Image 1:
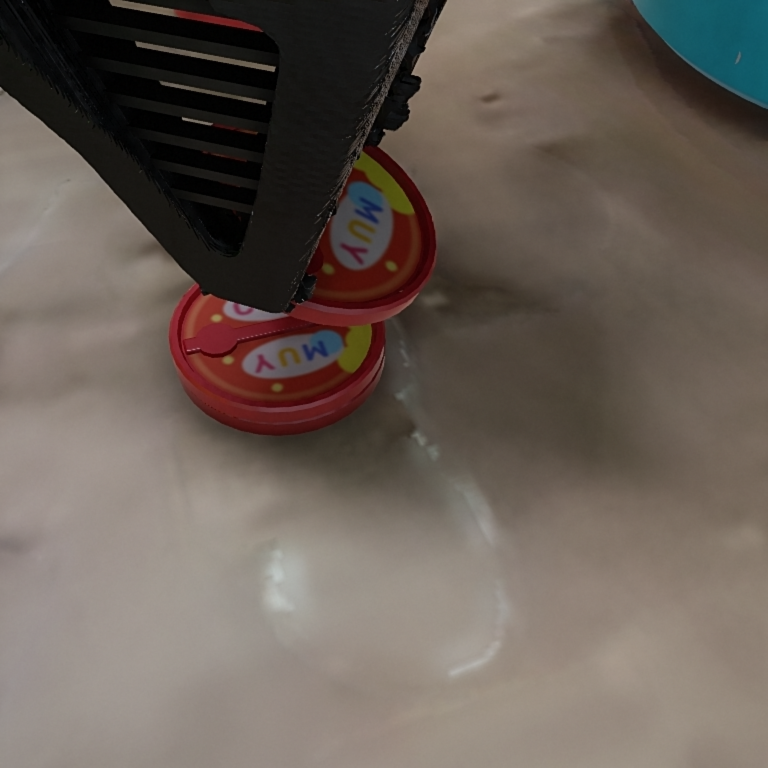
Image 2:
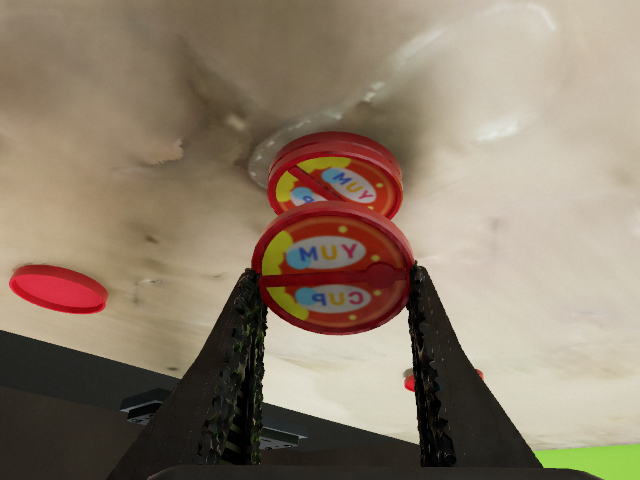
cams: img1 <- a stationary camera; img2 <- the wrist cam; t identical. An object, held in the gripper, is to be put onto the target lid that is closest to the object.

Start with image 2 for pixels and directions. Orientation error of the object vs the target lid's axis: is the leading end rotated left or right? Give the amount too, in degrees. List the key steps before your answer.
Leading end at [333, 270]
10 mm back along its center line: [331, 291]
If it were straight, that would be at [332, 299]
The difference has a component of 1.4 px left
At about 3.4 px/mm, that's 1.4 / 3.4 = 0.4 mm
Its back end leans asin(0.4 / 10) = 2° that way, so its leading end points right
So: 2° right
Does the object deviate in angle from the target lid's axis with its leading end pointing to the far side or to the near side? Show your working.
If it were straight, the object would be seen about 60° from end-on
It's seen about 39° from end-on
Its back end leans 60 - 39 = 21° to the near side, so its leading end points to the far side
So: Far side
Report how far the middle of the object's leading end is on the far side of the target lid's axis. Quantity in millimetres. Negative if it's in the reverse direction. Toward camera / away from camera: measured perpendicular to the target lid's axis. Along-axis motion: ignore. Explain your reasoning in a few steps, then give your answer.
Image 2: leading end at [333, 270], target lid at [334, 200]
Image 1: leading end at [313, 217], target lid at [278, 324]
Let g be the gap along the axis, d the offset away from image 2's camera, and s the offset to the right in image 2
s ≈ 0.6 mm
In image 2 it looks 21.5 mm out along the axis: 0.79 g + 0.62 d = 21.5
In image 1 it looks 7.9 mm across the axis (right is positive): -0.86 d - 0.51 s = 7.9
Solving: g = 34.7 mm, d = -9.5 mm
So: -9.5
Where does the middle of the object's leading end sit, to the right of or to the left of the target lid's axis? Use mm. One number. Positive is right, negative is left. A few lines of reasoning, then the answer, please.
Leading end at [333, 270], target lid at [334, 200]
Gap along the axis ≈ 34.9 mm
Pushed straight on, it lands at [337, 183]
Its miss has a component of 1.7 px right
Scale that way ≈ 2.78 px/mm
Offset = 1.7 / 2.78 = 0.6 mm
So: 0.6
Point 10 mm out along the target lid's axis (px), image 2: [333, 222]
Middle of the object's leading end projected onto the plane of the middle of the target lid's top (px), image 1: [314, 339]
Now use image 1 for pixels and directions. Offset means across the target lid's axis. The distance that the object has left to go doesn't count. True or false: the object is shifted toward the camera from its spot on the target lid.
True
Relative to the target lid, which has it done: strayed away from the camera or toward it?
toward
